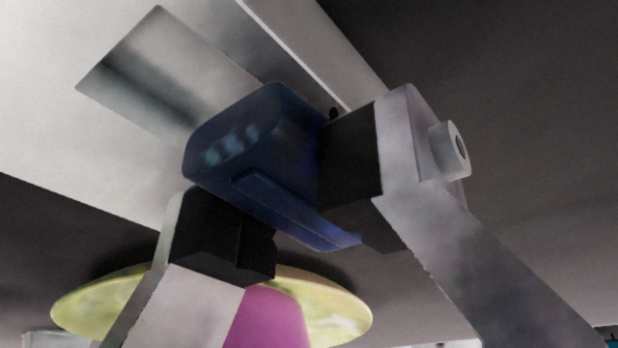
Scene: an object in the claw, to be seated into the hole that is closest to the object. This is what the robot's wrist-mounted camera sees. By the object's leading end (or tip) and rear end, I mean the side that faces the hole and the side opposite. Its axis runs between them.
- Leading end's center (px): [305, 153]
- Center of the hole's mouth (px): [215, 118]
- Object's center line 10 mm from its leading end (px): [305, 198]
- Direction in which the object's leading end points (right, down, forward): [0.00, -0.85, 0.53]
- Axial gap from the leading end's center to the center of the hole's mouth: 0.0025 m
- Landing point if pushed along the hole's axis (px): [305, 143]
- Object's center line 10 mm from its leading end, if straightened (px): [306, 197]
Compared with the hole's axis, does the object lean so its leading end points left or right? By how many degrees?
0°
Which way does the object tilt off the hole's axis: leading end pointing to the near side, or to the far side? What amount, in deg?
1° to the near side
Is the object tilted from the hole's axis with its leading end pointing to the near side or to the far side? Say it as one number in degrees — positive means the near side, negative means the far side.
1
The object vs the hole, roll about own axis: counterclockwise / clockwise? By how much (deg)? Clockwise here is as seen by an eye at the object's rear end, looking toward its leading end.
0°
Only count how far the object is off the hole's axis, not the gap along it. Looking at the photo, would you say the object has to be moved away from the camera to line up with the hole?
No
